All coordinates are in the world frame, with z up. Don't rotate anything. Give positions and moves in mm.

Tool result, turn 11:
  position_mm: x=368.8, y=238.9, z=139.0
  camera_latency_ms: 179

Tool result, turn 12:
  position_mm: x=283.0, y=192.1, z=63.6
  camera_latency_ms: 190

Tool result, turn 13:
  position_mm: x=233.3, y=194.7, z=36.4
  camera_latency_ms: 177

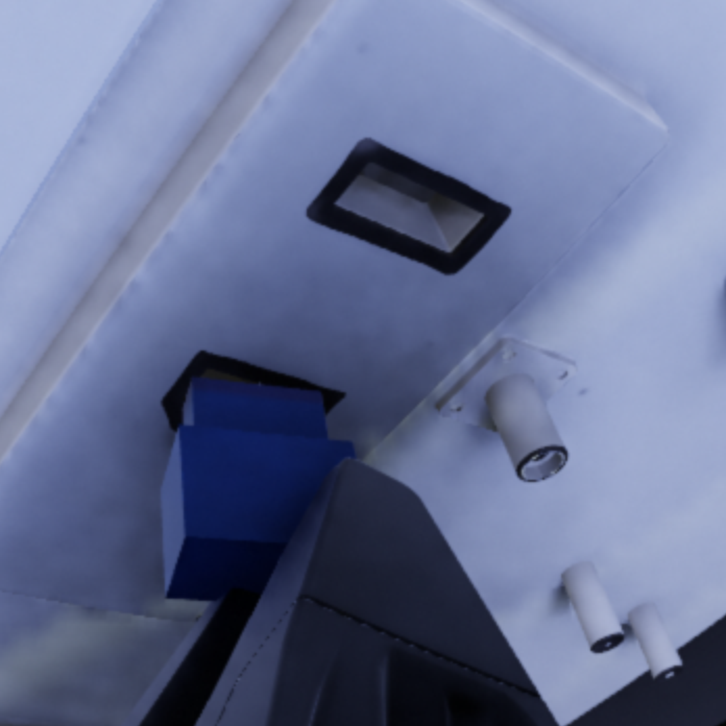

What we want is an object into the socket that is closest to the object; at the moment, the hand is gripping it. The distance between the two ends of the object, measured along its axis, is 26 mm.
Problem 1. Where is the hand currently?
x=233.3, y=194.7, z=36.4
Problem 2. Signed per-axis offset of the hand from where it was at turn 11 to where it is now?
x=-135.5, y=-44.2, z=-102.6
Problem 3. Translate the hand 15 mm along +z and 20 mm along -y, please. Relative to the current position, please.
x=0.0, y=-20.0, z=15.0
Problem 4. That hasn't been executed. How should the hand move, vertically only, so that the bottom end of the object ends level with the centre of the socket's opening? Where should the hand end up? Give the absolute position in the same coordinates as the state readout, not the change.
x=233.3, y=194.7, z=31.8
